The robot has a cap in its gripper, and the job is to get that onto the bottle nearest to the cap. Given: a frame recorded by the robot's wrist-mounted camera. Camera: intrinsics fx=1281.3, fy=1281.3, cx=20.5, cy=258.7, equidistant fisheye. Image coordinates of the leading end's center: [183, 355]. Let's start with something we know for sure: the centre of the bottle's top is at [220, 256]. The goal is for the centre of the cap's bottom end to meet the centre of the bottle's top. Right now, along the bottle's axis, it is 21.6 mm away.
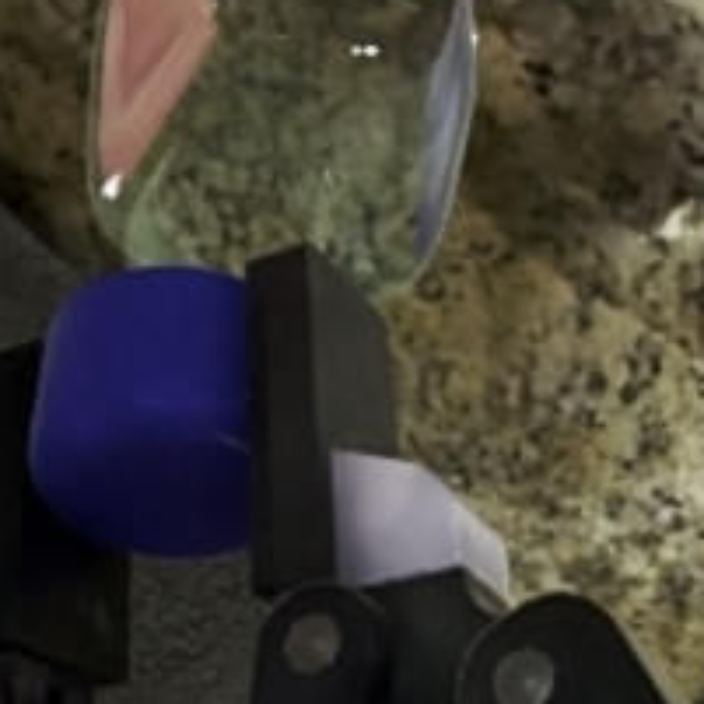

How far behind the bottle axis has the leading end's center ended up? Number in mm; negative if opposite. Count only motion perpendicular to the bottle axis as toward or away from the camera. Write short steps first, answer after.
Leading end at [183, 355], bottle at [220, 256]
Gap along the axis ≈ 21.6 mm
Pushed straight on, it lands at [218, 268]
Its miss has a component of 12.6 px away from the viewer
Scale that way ≈ 6.78 px/mm
Offset = 12.6 / 6.78 = 1.9 mm
So: 1.9
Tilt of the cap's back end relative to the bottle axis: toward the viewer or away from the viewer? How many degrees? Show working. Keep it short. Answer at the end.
Leading end at [183, 355]
20 mm back along its center line: [165, 503]
If it were straight, that would be at [141, 456]
The difference has a component of 42.1 px away from the viewer
At about 7.44 px/mm, that's 42.1 / 7.44 = 5.7 mm
Its back end leans asin(5.7 / 20) = 17° that way, so its leading end points toward the viewer
So: Away, 17 degrees
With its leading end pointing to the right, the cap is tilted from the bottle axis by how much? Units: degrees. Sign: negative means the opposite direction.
-13
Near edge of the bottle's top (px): [254, 171]
